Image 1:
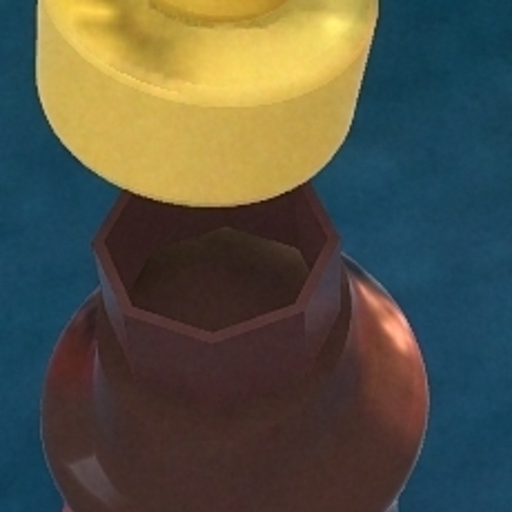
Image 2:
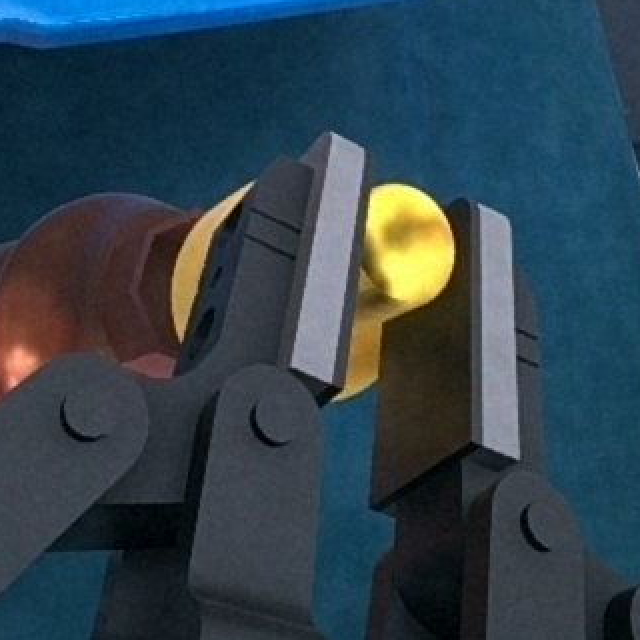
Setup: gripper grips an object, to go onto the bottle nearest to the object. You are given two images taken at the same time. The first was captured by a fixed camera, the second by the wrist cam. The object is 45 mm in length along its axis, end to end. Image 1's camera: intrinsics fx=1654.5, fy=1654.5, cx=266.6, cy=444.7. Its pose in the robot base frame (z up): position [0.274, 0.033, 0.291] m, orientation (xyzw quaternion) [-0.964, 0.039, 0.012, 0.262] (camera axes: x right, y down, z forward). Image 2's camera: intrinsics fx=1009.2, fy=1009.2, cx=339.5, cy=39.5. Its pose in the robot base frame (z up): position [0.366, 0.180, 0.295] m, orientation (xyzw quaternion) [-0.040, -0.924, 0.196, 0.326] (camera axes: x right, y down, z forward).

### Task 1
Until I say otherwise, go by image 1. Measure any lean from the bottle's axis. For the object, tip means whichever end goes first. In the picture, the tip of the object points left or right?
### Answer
left
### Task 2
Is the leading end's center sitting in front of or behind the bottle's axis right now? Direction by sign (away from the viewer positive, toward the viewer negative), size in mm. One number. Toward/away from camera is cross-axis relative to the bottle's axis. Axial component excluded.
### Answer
5.7
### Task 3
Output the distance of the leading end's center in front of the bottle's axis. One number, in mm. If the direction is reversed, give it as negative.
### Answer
-5.7
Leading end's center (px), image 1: (195, 92)
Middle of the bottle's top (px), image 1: (216, 238)
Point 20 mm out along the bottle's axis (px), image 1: (204, 127)
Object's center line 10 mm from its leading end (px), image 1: (204, 26)
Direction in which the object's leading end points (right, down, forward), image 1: [-0.13, 0.53, 0.84]
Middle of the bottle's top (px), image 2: (204, 289)
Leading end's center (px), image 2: (270, 297)
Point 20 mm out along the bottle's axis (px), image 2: (263, 263)
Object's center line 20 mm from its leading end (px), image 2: (322, 276)
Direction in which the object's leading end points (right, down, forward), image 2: [-0.45, 0.37, 0.81]
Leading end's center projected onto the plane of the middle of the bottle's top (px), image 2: (212, 320)
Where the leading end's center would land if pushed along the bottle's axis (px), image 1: (208, 202)
